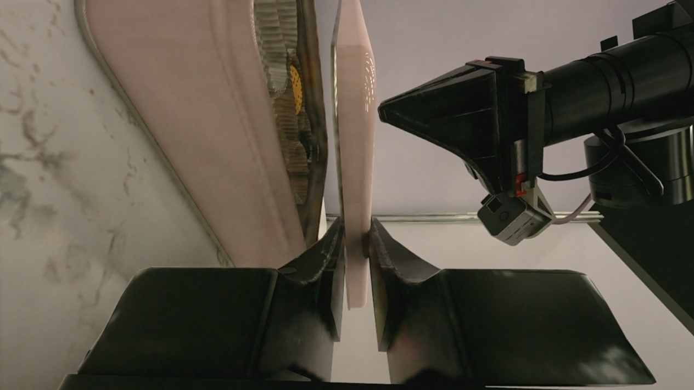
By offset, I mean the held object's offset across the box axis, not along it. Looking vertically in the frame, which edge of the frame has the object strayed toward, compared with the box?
The bottom edge
